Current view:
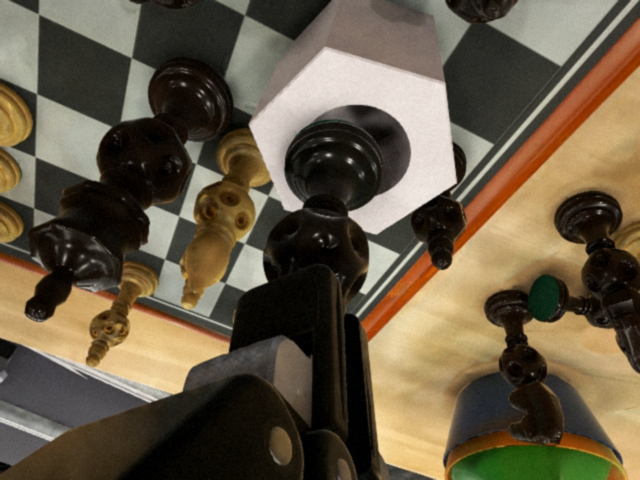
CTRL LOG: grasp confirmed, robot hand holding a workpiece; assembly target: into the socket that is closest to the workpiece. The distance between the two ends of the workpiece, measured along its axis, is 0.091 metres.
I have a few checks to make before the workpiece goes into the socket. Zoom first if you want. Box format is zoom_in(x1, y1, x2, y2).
zoom_in(230, 90, 460, 320)
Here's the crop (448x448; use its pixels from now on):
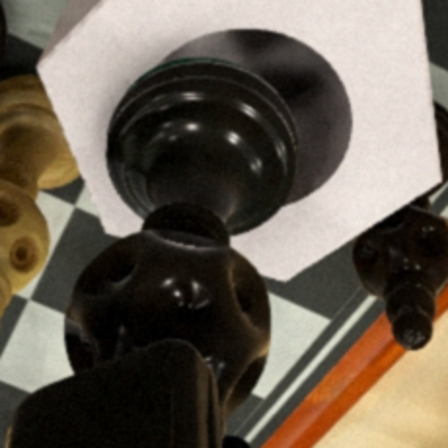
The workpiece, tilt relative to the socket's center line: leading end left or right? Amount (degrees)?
0°
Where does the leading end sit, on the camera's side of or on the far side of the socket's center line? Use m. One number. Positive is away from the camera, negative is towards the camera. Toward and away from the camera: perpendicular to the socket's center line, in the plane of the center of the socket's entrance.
0.003
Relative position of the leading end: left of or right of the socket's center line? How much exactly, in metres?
left, 0.006 m
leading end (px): (202, 141)
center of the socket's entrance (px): (242, 126)
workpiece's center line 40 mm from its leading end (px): (173, 302)
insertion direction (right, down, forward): [0.12, -0.67, 0.73]
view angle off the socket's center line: 32°
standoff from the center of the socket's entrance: 0.002 m
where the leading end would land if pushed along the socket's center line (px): (203, 136)
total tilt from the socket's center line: 0°
